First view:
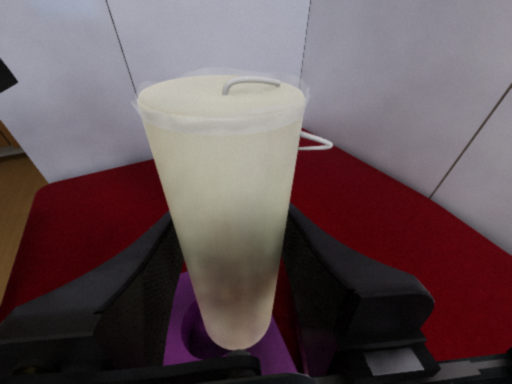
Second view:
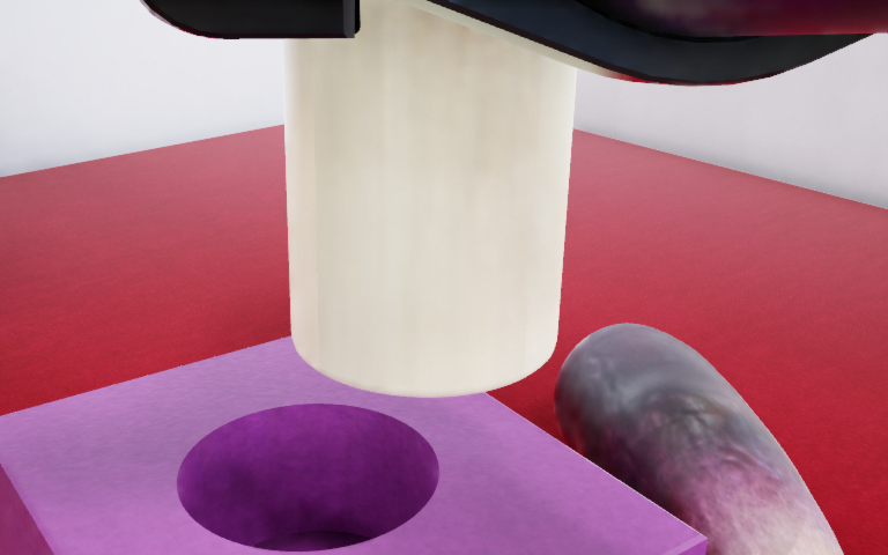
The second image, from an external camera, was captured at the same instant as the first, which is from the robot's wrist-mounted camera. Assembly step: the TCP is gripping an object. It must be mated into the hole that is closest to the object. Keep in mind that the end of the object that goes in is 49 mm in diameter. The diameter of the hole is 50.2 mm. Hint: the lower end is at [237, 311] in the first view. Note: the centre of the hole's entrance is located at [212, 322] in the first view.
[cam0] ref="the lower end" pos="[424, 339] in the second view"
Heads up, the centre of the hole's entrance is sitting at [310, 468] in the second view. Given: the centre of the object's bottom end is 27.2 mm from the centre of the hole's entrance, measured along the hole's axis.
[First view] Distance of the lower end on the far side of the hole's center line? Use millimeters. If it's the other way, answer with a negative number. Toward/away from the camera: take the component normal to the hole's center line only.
-8.5

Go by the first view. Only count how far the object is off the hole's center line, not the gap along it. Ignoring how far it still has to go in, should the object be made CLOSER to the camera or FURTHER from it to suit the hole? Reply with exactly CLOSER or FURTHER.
FURTHER

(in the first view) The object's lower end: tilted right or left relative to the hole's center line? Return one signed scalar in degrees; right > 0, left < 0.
-1

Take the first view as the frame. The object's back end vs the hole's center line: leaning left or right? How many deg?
right, 1°

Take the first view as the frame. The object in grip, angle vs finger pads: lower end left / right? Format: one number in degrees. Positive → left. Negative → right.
-1

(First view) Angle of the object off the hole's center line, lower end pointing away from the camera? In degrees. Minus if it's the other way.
-1

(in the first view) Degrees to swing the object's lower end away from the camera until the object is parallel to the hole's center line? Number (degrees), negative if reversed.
1

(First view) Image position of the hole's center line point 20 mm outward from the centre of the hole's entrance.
[209, 312]

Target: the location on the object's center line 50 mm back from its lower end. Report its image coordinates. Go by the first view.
[235, 273]

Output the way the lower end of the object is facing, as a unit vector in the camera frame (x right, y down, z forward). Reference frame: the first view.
[-0.03, 0.79, 0.62]

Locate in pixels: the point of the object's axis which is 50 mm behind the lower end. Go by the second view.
[430, 69]

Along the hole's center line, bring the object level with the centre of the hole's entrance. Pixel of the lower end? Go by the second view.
[421, 462]

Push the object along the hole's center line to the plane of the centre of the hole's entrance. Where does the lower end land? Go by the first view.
[238, 325]

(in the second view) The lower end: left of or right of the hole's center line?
right
